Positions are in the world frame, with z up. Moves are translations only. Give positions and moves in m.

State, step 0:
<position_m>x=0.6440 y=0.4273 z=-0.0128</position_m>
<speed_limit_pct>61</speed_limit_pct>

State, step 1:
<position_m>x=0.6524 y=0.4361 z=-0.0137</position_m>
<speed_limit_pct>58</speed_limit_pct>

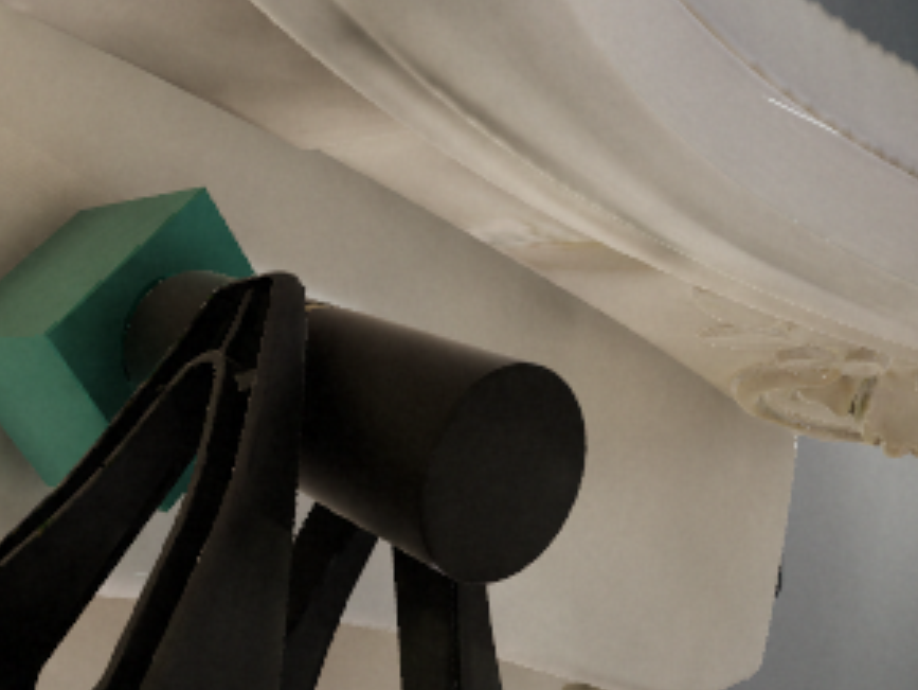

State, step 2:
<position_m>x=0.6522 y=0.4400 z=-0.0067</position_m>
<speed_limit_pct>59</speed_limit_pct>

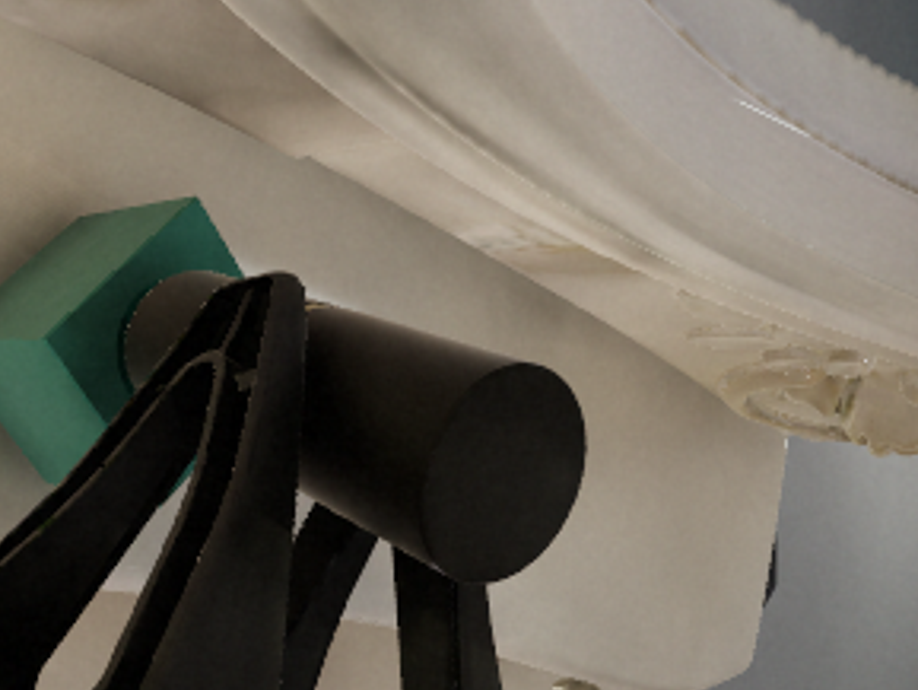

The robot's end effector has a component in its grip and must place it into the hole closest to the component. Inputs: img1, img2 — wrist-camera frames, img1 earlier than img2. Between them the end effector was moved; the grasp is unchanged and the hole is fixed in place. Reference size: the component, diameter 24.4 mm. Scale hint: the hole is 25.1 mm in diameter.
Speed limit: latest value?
59%
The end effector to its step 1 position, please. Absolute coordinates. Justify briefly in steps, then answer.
Now at x=0.6522 y=0.4400 z=-0.0067
Move by x=0.0002 y=-0.0039 z=-0.0070
x: 0.6522 + 0.0002 = 0.6524
y: 0.4400 - 0.0039 = 0.4361
z: -0.0067 - 0.0070 = -0.0137
=> x=0.6524 y=0.4361 z=-0.0137
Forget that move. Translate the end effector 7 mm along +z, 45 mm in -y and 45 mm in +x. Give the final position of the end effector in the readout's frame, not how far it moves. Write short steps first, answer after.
Now at x=0.6522 y=0.4400 z=-0.0067
Move by x=0.0450 y=-0.0450 z=0.0070
x: 0.6522 + 0.0450 = 0.6972
y: 0.4400 - 0.0450 = 0.3950
z: -0.0067 + 0.0070 = 0.0003
=> x=0.6972 y=0.3950 z=0.0003
